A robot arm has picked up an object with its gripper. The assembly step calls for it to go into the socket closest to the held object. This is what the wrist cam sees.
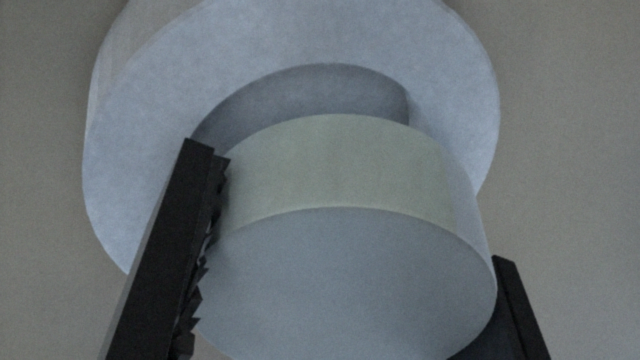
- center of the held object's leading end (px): [337, 221]
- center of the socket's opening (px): [310, 183]
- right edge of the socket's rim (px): [430, 131]
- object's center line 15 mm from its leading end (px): [338, 269]
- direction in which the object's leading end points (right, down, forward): [0.01, -0.69, 0.73]
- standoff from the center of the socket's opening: 13.0 mm
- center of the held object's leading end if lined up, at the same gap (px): [323, 215]
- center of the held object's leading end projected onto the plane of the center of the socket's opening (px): [323, 190]
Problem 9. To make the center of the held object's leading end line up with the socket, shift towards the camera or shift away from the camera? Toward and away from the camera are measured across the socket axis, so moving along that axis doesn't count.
towards
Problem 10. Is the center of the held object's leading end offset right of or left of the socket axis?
right
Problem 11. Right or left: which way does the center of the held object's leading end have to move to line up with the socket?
left
